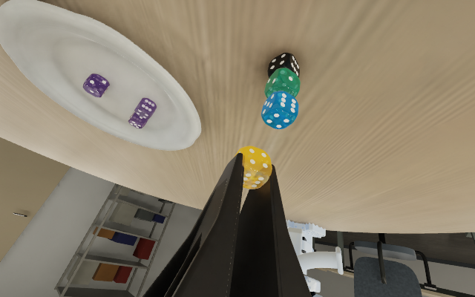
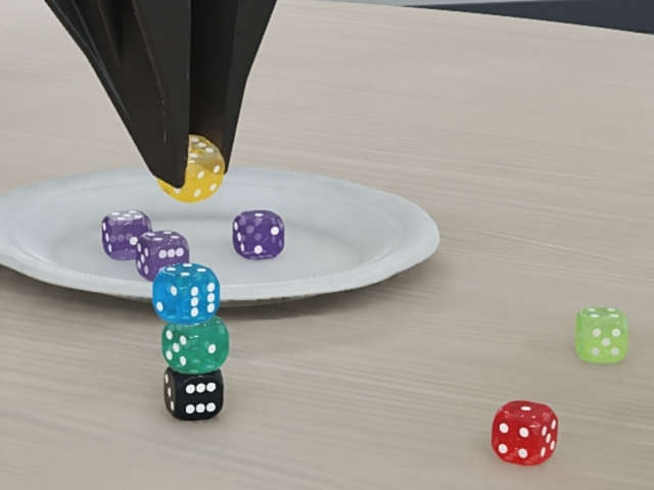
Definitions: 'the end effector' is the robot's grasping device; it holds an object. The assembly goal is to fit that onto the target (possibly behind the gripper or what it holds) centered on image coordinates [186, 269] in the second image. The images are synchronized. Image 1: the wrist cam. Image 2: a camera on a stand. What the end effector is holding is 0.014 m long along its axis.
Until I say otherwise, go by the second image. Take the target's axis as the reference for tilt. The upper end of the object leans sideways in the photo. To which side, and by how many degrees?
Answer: Right, 8.4°
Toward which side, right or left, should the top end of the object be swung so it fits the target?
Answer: left
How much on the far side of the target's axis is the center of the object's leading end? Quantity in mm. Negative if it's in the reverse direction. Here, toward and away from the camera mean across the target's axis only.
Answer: +10.8
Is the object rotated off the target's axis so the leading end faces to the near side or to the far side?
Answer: far side
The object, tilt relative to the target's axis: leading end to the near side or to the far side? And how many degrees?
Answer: far side, 17.4°
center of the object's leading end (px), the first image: (249, 155)
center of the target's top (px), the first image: (277, 121)
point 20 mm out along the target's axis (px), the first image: (272, 156)
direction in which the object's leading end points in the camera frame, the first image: [0.01, -0.72, 0.70]
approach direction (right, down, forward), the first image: [0.23, -0.84, 0.48]
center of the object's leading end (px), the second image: (186, 190)
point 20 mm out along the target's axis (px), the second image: (187, 199)
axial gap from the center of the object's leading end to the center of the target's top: 19.8 mm
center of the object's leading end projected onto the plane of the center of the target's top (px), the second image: (185, 258)
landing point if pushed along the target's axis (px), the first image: (257, 123)
